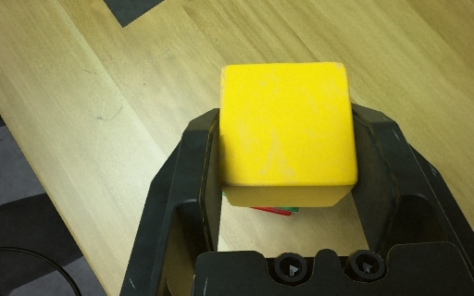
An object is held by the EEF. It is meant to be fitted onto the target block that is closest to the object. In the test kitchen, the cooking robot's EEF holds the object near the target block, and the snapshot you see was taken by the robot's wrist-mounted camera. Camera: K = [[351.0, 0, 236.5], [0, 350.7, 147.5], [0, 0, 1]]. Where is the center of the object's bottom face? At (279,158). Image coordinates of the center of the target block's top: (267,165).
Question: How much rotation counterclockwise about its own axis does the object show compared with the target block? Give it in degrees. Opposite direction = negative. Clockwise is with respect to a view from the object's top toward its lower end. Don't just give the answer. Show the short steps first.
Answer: Across its lower end, its midline runs from (230,159) to (329,157)
Matched to the target block, that would run from (231,148) to (328,168)
So it's rolled about 13° counterclockwise
So: 13

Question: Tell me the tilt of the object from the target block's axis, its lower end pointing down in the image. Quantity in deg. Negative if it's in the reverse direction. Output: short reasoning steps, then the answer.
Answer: Lower end at (279,158)
30 mm back along its center line: (283,131)
If it were straight, that would be at (282,145)
The difference has a component of 13.7 px up in the image
At about 3.01 px/mm, that's 13.7 / 3.01 = 4.6 mm
Its top leans asin(4.6 / 30) = 9° that way, so its lower end points down in the image
So: 9

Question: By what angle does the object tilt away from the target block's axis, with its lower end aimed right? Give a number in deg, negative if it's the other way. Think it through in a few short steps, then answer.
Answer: Lower end at (279,158)
30 mm back along its center line: (283,131)
If it were straight, that would be at (282,145)
The difference has a component of 2.0 px right
At about 3.1 px/mm, that's 2.0 / 3.1 = 0.6 mm
Its top leans asin(0.6 / 30) = 1° that way, so its lower end points left
So: -1

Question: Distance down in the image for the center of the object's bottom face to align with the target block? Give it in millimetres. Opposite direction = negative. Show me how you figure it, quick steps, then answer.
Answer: Lower end at (279,158), target block at (267,165)
Gap along the axis ≈ 34.6 mm
Pushed straight on, it lands at (277,167)
Its miss has a component of 2.8 px down in the image
Scale that way ≈ 1.97 px/mm
Offset = 2.8 / 1.97 = 1.4 mm
So: -1.4
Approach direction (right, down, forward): [0.09, 0.17, 0.98]
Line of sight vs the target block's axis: 7°
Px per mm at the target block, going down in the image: 2.0
